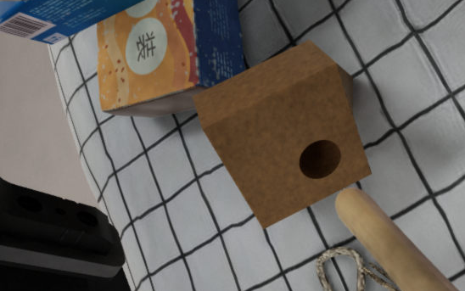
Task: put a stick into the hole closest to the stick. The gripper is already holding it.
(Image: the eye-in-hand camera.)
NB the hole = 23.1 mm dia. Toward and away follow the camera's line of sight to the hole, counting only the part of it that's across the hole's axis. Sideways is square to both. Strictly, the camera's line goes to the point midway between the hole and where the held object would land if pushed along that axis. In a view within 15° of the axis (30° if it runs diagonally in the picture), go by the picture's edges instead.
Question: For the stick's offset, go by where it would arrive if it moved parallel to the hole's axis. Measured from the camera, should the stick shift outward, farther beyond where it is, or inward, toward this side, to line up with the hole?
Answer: Inward
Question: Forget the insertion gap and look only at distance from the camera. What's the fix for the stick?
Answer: Move it toward the camera.
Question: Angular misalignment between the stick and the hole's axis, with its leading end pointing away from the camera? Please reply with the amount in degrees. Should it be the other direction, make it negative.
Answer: 0.6
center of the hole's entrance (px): [320, 159]
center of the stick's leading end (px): [347, 198]
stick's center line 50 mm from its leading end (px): [403, 262]
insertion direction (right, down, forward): [-0.33, -0.56, 0.76]
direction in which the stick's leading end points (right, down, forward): [-0.39, -0.50, 0.77]
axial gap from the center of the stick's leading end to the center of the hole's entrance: 30.1 mm
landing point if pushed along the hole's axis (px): [325, 167]
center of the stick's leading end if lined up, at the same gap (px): [341, 191]
